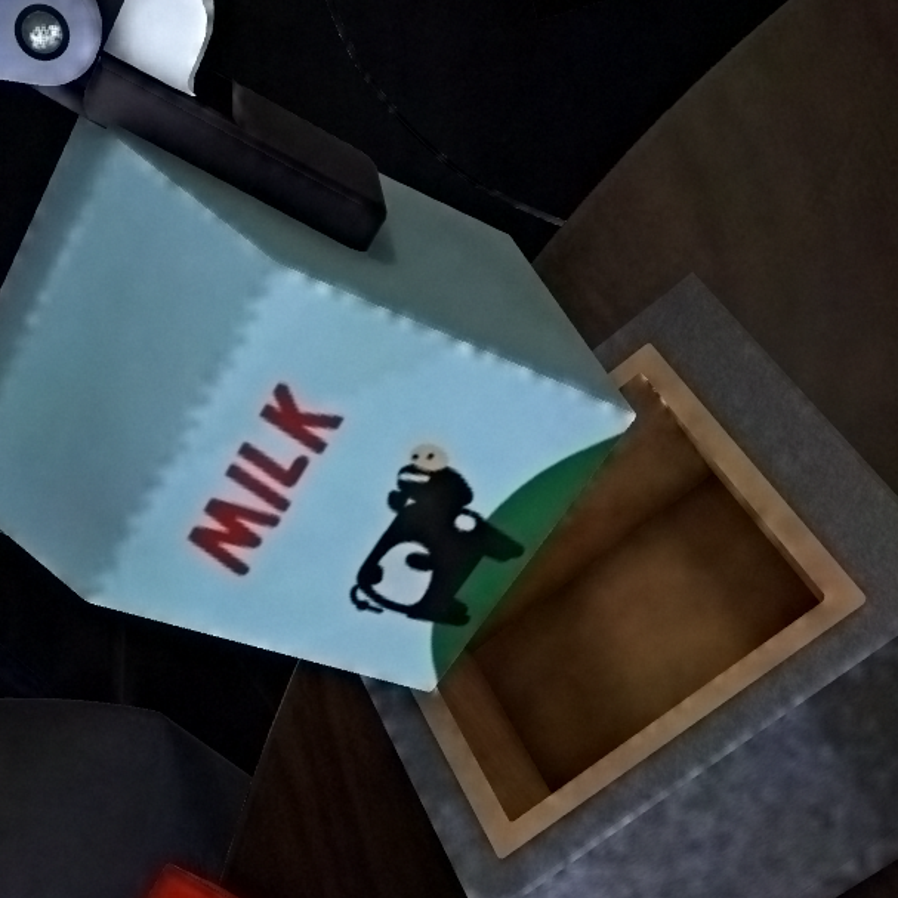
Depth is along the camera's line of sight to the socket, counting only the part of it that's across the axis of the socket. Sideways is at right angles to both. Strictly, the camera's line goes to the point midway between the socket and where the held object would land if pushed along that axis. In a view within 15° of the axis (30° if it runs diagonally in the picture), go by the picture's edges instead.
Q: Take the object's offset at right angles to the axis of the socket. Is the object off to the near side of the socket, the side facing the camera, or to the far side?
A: far
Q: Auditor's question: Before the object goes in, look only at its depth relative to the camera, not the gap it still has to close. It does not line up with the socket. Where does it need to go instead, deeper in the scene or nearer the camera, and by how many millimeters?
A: Nearer the camera, 8.3 mm
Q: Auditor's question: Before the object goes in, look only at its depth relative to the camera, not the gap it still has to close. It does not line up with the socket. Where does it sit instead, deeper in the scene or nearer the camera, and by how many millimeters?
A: Deeper in the scene, 8.3 mm
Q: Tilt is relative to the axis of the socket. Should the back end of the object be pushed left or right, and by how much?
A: Right, 21°
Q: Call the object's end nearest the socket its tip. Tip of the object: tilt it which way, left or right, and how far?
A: 21° to the left
